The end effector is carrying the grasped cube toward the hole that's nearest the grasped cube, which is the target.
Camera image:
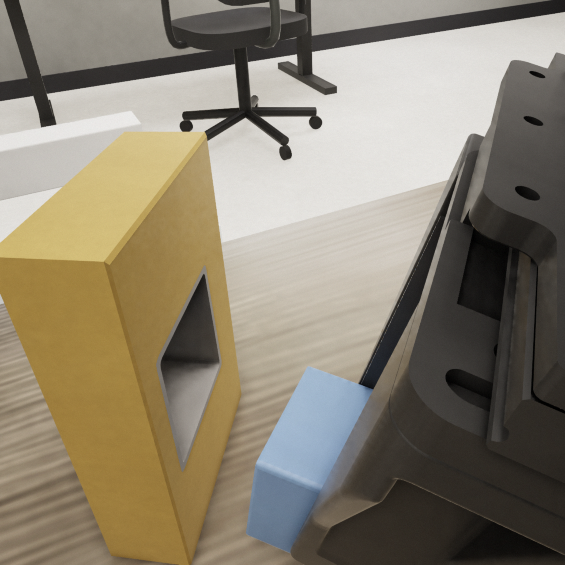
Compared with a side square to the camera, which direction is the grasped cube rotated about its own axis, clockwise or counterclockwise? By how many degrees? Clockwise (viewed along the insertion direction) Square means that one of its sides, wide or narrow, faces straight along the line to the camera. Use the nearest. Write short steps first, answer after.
Across its leading end, its midline runs from (249, 502) to (301, 401)
Square to the camera, that would run from (251, 513) to (301, 385)
So it's rolled about 34° clockwise
Final answer: Clockwise, 34°

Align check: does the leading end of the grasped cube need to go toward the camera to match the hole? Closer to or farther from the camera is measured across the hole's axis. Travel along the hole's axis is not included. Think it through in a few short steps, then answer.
Leading end at (277, 447), hole at (194, 363)
Gap along the axis ≈ 23.9 mm
Pushed straight in, it lands at (177, 438)
Its miss has a component of 8.8 px toward the camera
Scale that way ≈ 1.28 px/mm
Offset = 8.8 / 1.28 = 6.9 mm
Final answer: No

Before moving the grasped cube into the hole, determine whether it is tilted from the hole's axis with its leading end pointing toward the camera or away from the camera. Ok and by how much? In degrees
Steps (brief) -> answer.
If it were straight, the grasped cube would be seen about 82° from end-on
It's seen about 81° from end-on
Its back end leans 82 - 81 = 1° toward the camera, so its leading end points away from the camera
Final answer: Away, 1°

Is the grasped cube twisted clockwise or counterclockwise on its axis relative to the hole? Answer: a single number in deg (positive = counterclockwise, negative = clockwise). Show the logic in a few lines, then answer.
Across its leading end, its midline runs from (249, 502) to (301, 401)
Matched to the hole, that would run from (249, 501) to (301, 402)
So it's rolled about 1° counterclockwise
Final answer: +1

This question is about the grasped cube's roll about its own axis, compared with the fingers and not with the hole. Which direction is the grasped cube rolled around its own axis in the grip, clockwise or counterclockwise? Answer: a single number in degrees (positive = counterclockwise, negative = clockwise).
-1

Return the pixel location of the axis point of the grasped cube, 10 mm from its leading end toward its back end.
(318, 464)

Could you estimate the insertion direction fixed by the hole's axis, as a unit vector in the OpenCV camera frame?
[-0.99, -0.05, 0.16]

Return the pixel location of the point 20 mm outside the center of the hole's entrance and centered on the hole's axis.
(272, 369)

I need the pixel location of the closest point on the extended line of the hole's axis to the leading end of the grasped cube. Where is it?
(287, 370)

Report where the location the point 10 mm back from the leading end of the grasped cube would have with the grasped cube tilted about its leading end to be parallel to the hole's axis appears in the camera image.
(321, 451)

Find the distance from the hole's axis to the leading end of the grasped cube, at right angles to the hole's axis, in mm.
19.3 mm

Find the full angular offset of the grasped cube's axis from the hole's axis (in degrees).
17°
